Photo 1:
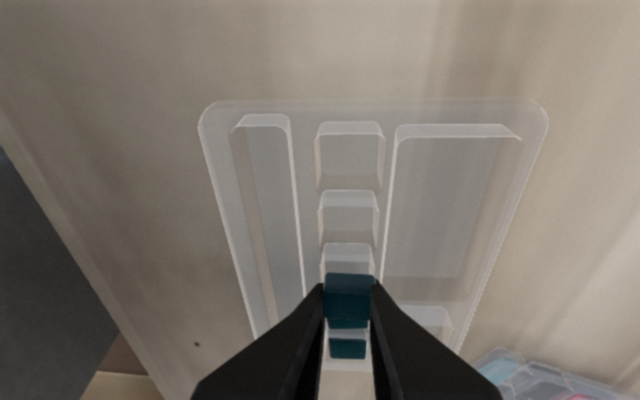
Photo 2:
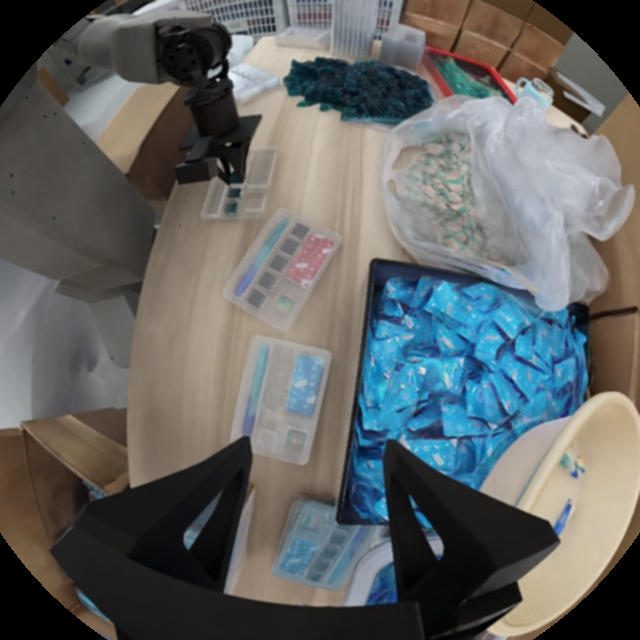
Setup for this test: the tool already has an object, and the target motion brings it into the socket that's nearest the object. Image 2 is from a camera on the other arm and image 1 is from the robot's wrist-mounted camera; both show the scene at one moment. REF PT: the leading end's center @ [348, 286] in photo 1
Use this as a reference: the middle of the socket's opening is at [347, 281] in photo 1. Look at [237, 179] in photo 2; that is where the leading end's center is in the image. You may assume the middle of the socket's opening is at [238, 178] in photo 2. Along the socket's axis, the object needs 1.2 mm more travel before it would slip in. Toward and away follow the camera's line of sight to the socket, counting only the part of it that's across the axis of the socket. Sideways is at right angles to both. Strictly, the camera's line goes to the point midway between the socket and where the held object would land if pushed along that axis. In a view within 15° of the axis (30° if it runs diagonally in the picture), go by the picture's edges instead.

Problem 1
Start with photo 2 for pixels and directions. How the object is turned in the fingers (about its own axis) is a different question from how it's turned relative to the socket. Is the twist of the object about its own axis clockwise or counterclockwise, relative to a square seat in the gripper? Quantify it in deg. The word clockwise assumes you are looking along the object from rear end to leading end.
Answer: 6° clockwise
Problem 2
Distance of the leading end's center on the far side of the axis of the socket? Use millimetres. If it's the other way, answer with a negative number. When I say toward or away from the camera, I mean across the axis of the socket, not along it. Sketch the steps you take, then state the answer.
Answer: Photo 2: leading end at [237, 179], socket at [238, 178]
Photo 1: leading end at [348, 286], socket at [347, 281]
Let g be the gap along the axis, d the offset away from photo 2's camera, and s the offset to the right in photo 2
s ≈ -0.6 mm
In photo 2 it looks -0.6 mm out along the axis: 0.68 g + 0.73 d = -0.6
In photo 1 it looks 2.2 mm out along the axis: 0.77 g - 0.56 d - 0.32 s = 2.2
Solving: g = 1.2 mm, d = -1.9 mm
So: -1.9
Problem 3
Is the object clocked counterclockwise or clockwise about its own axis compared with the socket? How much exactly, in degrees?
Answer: 4° clockwise
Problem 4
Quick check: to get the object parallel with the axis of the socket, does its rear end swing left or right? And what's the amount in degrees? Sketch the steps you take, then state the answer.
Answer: Leading end at [237, 179]
10 mm back along its center line: [236, 175]
If it were straight, that would be at [236, 175]
The difference has a component of 0.1 px left
At about 0.65 px/mm, that's 0.1 / 0.65 = 0.2 mm
Its rear end leans asin(0.2 / 10) = 1° that way, so its leading end points right
So: 1° right
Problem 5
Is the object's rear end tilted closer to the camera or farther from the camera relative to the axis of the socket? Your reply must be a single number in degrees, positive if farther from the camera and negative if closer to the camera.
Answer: -2
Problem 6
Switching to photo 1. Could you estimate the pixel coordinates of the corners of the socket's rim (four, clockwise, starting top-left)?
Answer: [319, 261], [375, 262], [372, 299], [321, 297]
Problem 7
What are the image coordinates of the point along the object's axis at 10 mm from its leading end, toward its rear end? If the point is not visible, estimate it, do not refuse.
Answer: [348, 307]
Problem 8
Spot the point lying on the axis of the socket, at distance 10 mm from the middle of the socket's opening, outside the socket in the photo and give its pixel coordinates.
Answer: [347, 301]
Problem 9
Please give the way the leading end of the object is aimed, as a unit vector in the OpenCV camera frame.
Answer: [0.06, -0.63, 0.78]
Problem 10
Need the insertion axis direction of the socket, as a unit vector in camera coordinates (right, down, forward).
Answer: [0.06, -0.59, 0.80]
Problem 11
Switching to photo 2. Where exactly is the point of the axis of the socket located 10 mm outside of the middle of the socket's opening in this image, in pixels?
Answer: [236, 174]
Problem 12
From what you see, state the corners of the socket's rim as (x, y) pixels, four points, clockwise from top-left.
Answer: [233, 173], [246, 172], [242, 184], [229, 184]
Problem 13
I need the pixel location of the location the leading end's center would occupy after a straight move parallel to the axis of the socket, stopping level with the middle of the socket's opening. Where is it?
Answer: [238, 179]
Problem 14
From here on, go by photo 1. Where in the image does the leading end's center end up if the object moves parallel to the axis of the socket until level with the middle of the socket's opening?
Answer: [348, 284]
